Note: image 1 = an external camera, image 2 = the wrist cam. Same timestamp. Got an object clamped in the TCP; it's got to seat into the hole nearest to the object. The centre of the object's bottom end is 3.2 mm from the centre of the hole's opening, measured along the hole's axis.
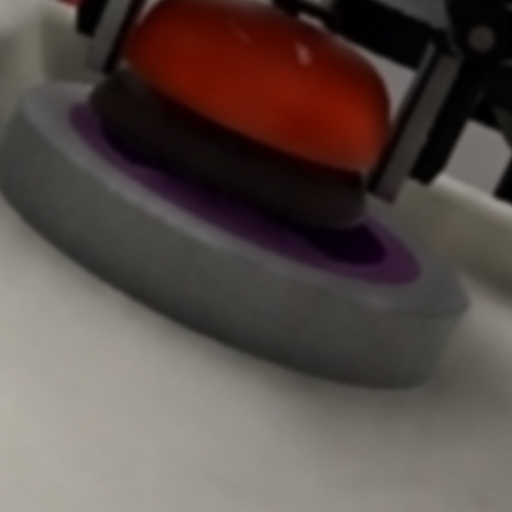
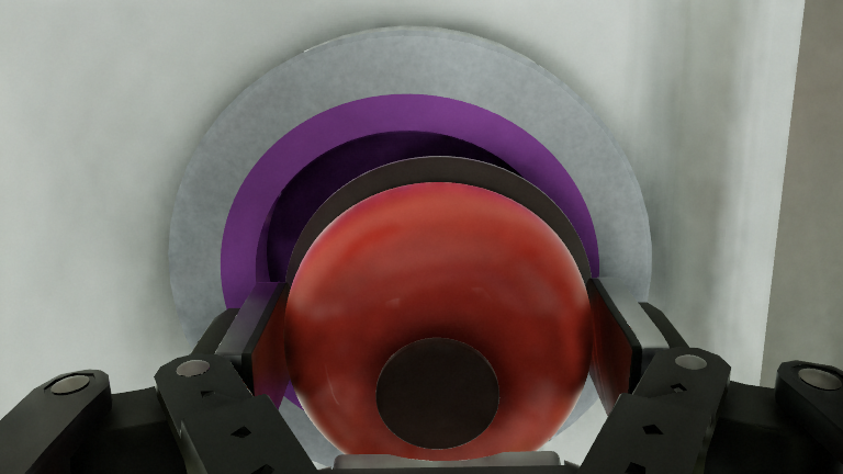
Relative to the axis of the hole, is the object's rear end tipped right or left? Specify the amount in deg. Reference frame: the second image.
0 degrees
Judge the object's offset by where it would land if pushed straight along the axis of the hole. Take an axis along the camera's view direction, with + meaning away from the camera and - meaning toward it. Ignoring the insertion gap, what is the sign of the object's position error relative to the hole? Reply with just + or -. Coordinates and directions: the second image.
+
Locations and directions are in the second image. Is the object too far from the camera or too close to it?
Too far from the camera, by 3.5 mm.
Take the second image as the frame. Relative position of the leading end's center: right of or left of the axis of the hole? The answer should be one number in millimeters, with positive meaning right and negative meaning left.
7.0
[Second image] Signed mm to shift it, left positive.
7.0 mm
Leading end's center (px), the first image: [221, 158]
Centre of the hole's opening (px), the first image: [241, 186]
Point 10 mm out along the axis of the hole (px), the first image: [258, 149]
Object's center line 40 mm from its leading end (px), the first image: [288, 9]
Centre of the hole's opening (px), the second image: [409, 280]
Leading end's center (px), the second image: [438, 299]
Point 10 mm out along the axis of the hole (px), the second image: [408, 296]
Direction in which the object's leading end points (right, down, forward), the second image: [0.00, -0.32, 0.95]
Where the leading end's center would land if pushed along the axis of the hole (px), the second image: [438, 294]
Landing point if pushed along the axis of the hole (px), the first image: [216, 170]
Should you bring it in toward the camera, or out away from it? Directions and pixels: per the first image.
In toward the camera
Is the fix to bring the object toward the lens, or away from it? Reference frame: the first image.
Toward the lens, 3.7 mm.
